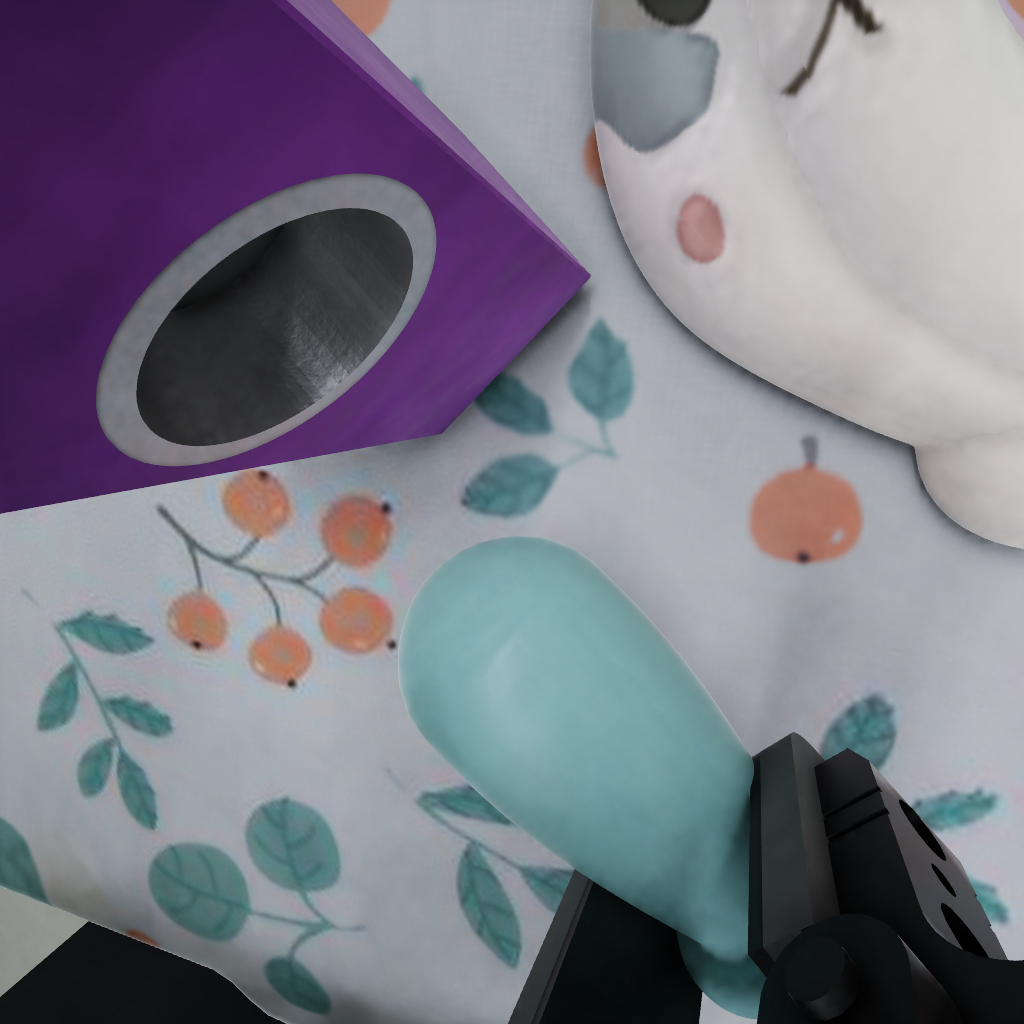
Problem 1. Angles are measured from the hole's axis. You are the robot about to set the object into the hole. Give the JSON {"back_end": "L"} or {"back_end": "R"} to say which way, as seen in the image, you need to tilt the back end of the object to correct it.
{"back_end": "L"}
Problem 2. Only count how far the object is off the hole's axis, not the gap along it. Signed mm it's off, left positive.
5.1 mm
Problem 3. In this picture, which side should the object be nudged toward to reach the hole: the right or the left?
It should be nudged toward the right.
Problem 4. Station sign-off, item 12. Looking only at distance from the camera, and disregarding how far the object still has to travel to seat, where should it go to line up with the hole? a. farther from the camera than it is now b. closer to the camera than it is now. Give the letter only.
b
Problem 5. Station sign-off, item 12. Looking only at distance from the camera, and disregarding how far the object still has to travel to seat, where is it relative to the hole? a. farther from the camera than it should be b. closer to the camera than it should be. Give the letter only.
a
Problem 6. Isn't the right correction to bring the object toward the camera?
Yes
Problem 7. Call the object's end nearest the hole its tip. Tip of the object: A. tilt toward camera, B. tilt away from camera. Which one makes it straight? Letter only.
B
